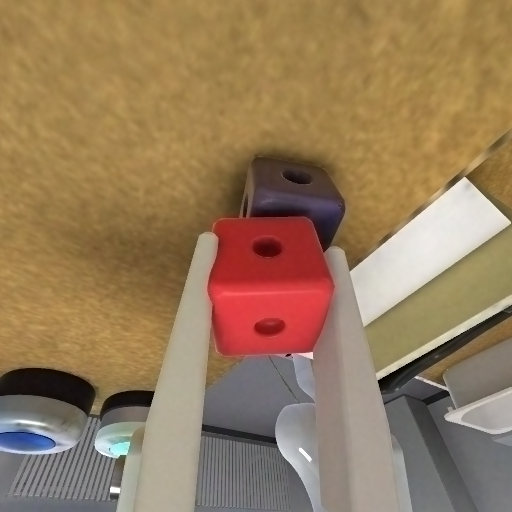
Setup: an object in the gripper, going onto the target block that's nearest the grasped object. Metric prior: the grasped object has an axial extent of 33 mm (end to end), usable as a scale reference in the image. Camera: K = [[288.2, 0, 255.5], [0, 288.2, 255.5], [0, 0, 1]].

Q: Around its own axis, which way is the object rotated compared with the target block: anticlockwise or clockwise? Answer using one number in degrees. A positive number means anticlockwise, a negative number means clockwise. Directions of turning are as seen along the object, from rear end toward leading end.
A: 11

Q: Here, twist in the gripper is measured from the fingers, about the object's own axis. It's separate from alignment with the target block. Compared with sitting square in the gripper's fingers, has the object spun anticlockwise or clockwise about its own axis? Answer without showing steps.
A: Anticlockwise

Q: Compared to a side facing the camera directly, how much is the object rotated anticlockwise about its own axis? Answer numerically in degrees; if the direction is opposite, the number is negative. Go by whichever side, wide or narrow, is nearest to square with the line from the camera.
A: -6

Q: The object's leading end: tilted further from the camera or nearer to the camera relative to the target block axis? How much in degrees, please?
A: 1° nearer

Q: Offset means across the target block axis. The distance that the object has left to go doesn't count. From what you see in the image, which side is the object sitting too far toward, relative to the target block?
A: The left

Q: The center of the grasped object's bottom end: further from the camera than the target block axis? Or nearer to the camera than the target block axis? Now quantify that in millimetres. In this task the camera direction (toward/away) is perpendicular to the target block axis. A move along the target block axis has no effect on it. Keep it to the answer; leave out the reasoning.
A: 0.7 mm further
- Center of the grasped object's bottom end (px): (261, 251)
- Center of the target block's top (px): (291, 238)
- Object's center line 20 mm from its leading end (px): (266, 292)
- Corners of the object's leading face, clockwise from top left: (213, 215), (311, 213), (299, 280), (220, 283)
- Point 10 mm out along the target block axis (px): (296, 255)
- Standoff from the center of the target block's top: 3.6 mm
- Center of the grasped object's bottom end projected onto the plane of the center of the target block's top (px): (260, 245)
